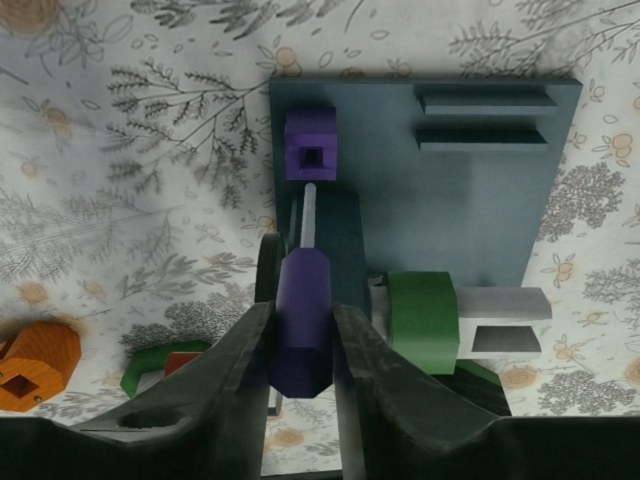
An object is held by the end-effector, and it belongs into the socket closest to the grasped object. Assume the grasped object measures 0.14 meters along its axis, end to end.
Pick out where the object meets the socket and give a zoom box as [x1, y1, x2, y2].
[220, 110, 360, 250]
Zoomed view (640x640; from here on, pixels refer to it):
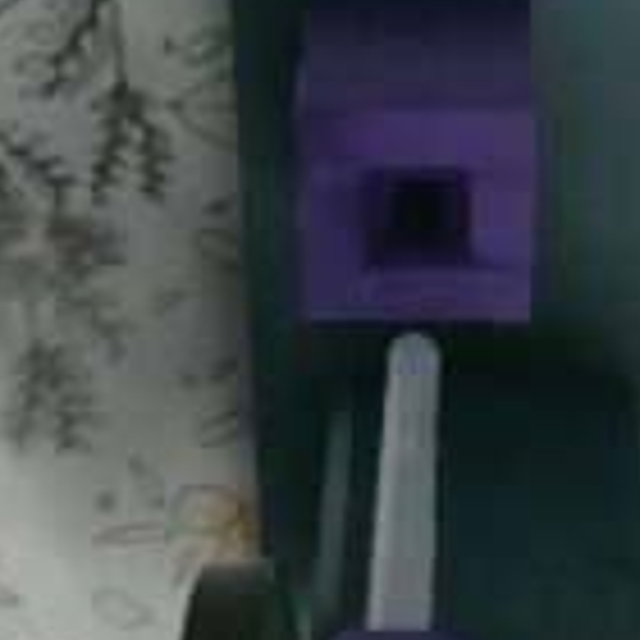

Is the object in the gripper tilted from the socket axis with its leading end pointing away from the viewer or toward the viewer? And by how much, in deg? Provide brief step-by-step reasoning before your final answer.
If it were straight, the object would be seen about 30° from end-on
It's seen about 19° from end-on
Its rear end leans 30 - 19 = 11° toward the viewer, so its leading end points away from the viewer
Answer: away, 11°

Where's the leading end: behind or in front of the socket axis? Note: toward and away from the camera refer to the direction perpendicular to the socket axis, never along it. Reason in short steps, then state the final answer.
Leading end at (414, 351), socket at (416, 218)
Gap along the axis ≈ 14.4 mm
Pushed straight in, it lands at (417, 286)
Its miss has a component of 68.1 px away from the viewer
Scale that way ≈ 8.0 px/mm
Offset = 68.1 / 8.0 = 8.5 mm
Answer: behind

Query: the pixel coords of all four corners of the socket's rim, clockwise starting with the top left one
(364, 171), (467, 172), (466, 263), (366, 263)

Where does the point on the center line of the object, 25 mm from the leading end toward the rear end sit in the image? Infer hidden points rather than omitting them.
(409, 434)

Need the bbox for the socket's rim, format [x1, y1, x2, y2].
[364, 171, 467, 263]

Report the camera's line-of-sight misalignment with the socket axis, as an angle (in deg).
27°

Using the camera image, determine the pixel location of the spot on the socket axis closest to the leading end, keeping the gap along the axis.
(413, 281)
